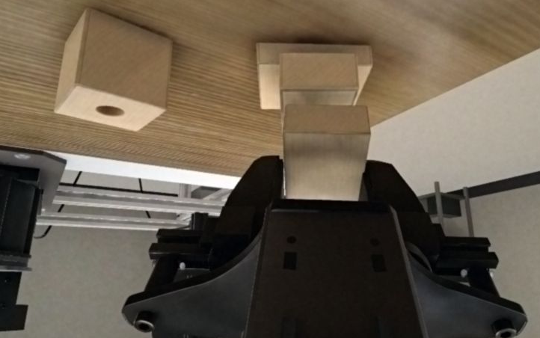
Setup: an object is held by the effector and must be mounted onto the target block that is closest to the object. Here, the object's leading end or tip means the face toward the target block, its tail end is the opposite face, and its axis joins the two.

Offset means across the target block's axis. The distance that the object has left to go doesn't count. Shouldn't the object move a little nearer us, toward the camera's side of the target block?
No
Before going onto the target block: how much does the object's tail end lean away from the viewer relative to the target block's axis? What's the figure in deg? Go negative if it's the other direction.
-26
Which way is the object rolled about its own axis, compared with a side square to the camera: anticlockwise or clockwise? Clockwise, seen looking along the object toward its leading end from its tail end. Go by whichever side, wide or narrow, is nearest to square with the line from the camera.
Clockwise
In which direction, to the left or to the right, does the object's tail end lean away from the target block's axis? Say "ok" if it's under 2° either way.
ok
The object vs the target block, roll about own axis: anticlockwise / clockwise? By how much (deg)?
1° anticlockwise
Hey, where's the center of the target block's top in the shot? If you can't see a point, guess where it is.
(315, 122)
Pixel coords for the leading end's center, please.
(322, 162)
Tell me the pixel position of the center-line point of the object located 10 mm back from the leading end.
(323, 181)
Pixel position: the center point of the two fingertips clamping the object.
(321, 178)
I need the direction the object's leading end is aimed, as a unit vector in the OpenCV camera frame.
[0.01, -0.73, 0.68]
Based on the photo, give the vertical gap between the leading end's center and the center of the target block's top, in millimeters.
20.0
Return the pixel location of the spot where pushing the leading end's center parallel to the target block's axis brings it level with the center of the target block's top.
(321, 117)
